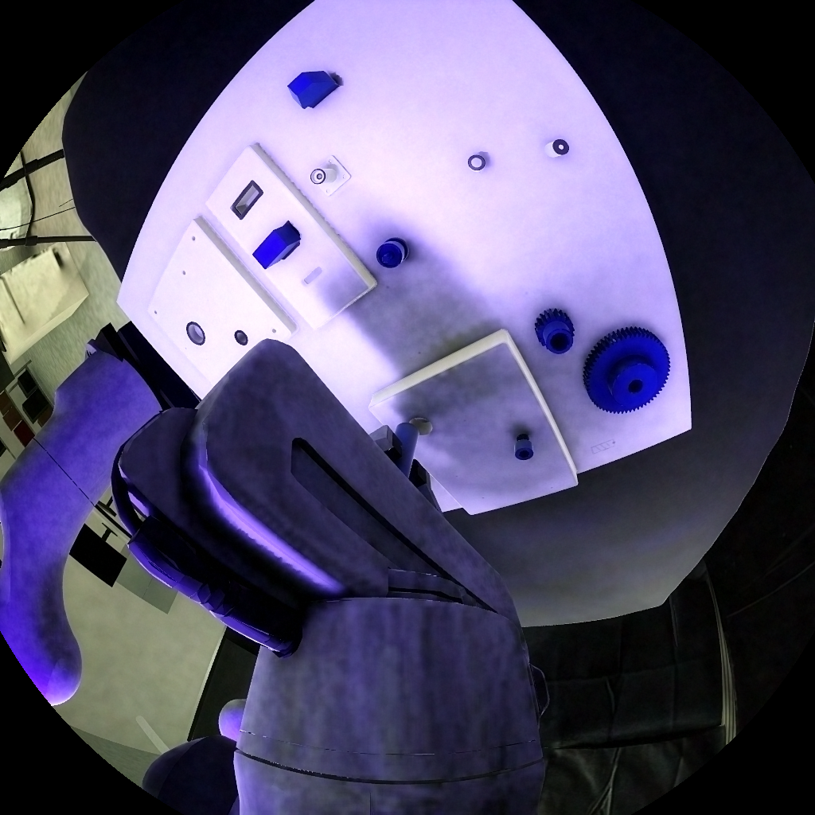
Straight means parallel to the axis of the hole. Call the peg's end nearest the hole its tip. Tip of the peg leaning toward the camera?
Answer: No

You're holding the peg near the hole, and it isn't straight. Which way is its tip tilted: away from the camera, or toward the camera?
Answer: away

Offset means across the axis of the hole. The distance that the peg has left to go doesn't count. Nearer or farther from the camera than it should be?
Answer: nearer

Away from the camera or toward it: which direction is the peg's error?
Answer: Toward the camera.

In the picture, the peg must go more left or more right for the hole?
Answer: More right
